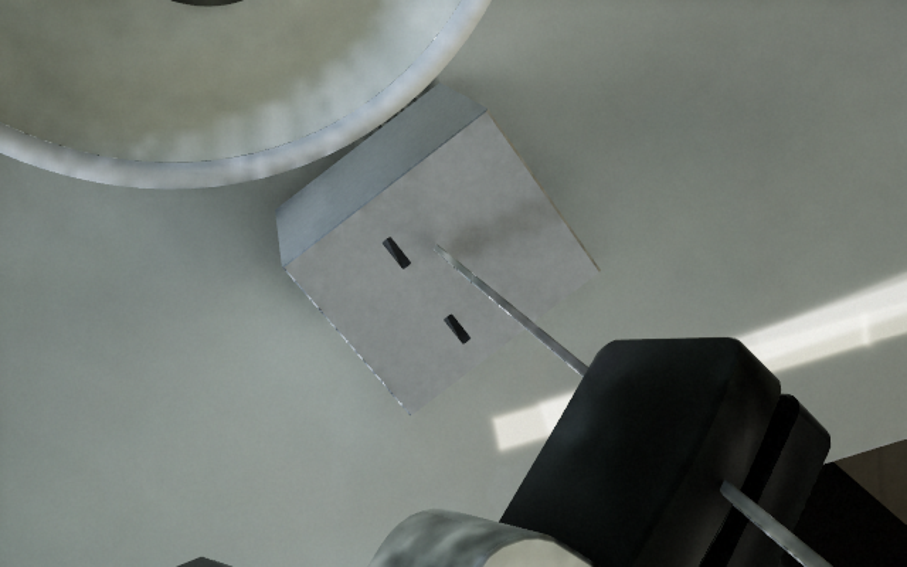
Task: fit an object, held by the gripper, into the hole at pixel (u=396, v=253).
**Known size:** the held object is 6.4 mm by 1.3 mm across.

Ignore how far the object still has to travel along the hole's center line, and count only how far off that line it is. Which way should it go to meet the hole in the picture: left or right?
Left
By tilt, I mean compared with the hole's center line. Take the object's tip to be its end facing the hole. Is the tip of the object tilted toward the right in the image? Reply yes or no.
no
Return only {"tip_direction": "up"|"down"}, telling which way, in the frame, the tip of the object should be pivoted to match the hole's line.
{"tip_direction": "up"}
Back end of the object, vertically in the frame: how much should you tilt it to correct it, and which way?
3°, down
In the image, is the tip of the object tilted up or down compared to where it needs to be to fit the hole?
down
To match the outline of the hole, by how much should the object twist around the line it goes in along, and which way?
Clockwise, 10°.
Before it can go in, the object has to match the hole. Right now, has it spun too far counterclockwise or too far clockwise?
counterclockwise
